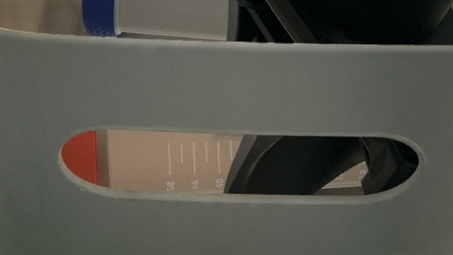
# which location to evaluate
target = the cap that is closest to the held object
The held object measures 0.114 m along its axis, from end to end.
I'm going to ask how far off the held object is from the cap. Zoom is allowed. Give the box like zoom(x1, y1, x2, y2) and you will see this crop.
zoom(80, 40, 280, 240)
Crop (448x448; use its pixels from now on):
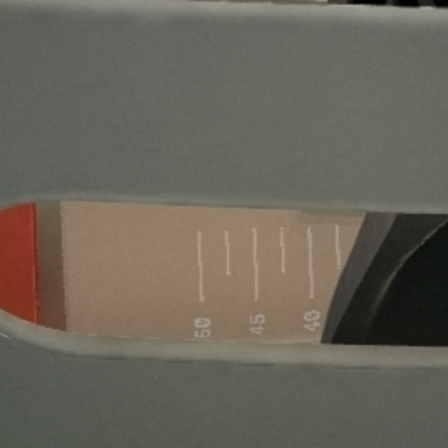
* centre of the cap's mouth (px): [35, 246]
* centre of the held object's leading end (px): [66, 265]
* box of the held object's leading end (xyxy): [60, 168, 71, 362]
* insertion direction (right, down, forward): [-0.99, 0.03, -0.12]
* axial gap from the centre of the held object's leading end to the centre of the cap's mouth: 4.6 mm
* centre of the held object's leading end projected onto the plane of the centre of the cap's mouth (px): [35, 266]
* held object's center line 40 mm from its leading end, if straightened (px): [324, 255]
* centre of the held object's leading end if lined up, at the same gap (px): [65, 245]
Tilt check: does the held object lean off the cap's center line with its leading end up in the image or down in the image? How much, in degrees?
down, 1°
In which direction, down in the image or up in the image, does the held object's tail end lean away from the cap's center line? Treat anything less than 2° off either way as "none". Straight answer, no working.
none
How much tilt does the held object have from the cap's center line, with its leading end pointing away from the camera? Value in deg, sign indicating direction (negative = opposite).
1
